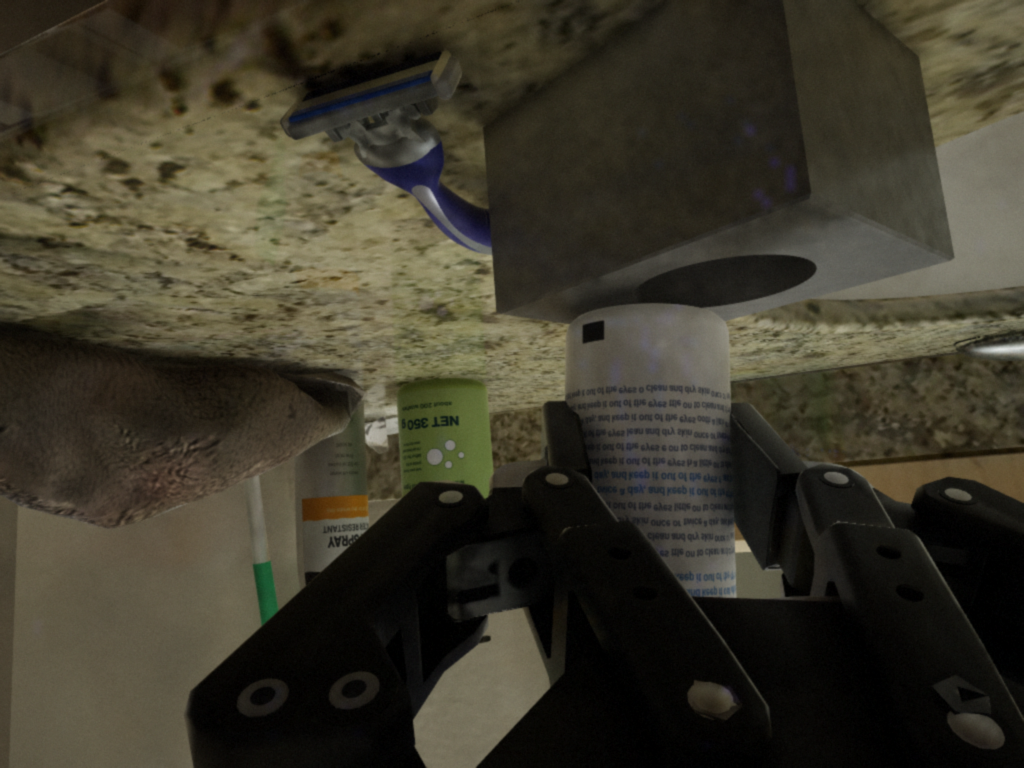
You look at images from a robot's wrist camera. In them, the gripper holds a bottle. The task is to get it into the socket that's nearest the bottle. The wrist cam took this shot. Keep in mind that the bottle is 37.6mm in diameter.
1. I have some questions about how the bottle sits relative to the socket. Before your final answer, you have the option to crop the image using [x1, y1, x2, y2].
[370, 130, 910, 670]
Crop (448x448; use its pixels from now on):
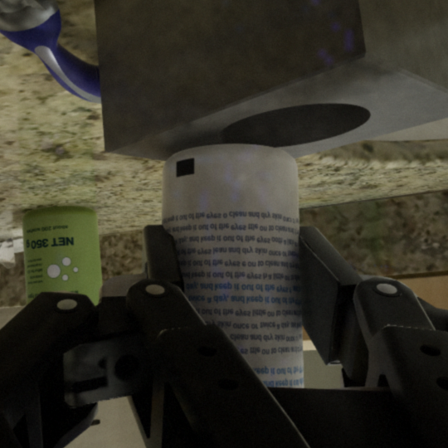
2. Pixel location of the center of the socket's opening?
[292, 128]
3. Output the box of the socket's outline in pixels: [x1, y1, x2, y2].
[219, 103, 370, 148]
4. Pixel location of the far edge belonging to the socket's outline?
[290, 145]
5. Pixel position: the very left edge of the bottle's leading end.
[166, 160]
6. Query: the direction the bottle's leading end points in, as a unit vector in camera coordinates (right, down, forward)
[0.02, -0.99, 0.16]
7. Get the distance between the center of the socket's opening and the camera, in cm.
16.7 cm
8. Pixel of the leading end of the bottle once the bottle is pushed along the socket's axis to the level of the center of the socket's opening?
[227, 146]
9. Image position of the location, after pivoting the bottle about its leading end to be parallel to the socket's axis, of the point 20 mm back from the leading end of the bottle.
[235, 227]
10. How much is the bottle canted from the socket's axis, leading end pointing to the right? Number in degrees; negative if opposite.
5
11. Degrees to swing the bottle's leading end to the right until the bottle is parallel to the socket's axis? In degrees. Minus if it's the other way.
-5
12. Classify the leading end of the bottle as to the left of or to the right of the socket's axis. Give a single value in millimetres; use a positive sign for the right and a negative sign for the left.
-18
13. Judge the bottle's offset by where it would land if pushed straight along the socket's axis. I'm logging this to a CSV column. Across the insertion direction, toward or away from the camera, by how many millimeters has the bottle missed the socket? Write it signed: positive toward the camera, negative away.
-10
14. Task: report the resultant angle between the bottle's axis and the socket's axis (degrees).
5
